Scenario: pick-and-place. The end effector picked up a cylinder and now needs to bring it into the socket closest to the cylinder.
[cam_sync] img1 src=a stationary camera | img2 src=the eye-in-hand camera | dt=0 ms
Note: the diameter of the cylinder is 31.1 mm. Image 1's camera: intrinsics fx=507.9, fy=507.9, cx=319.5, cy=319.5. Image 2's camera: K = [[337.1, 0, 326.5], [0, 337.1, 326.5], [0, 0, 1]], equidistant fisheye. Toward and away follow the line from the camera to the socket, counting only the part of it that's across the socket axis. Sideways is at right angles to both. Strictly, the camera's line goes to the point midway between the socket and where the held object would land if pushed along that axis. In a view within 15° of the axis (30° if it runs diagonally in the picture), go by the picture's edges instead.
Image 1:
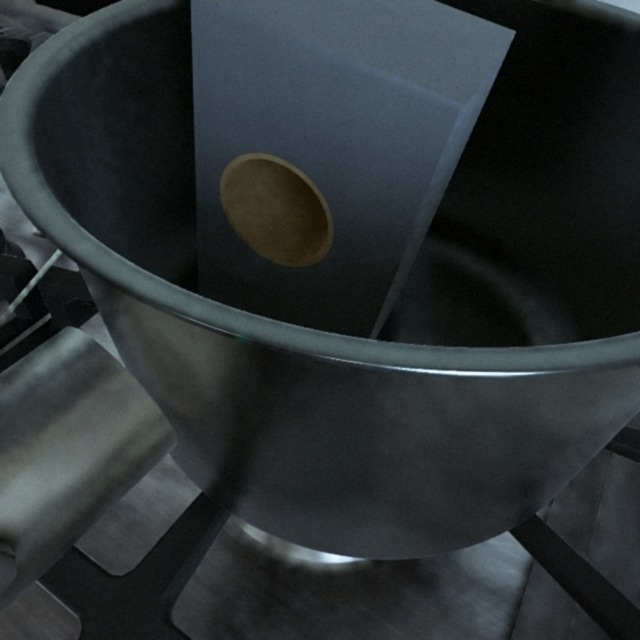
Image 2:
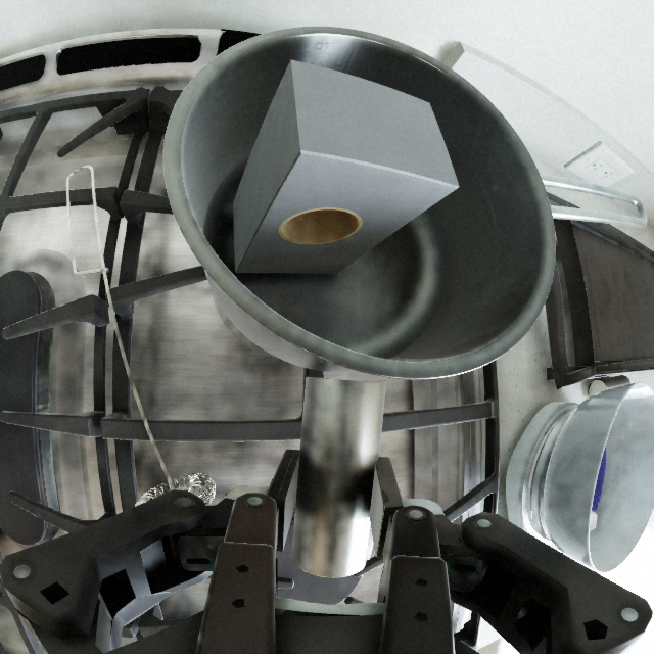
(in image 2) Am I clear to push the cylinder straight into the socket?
Not yet. Swing the cylinder's tail end 12 deg right, pivoting on its leading end. Move the cylinder 2.6 mm left. Then guide it straight in.
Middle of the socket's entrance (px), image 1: (274, 214)
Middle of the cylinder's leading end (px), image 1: (121, 388)
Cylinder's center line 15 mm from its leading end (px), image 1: (54, 443)
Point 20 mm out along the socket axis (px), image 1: (235, 256)
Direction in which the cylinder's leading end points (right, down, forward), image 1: [0.61, -0.60, 0.51]
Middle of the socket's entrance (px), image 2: (320, 228)
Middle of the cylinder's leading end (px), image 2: (346, 380)
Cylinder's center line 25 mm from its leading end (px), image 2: (340, 443)
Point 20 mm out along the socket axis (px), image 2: (326, 271)
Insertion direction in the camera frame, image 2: [-0.12, -0.98, 0.15]
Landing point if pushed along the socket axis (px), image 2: (326, 227)
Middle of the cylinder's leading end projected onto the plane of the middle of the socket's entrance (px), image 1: (282, 214)

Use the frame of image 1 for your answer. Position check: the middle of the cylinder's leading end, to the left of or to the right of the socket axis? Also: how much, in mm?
1.4 mm right

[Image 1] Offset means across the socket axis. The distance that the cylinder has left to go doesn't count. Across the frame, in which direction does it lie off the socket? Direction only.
right
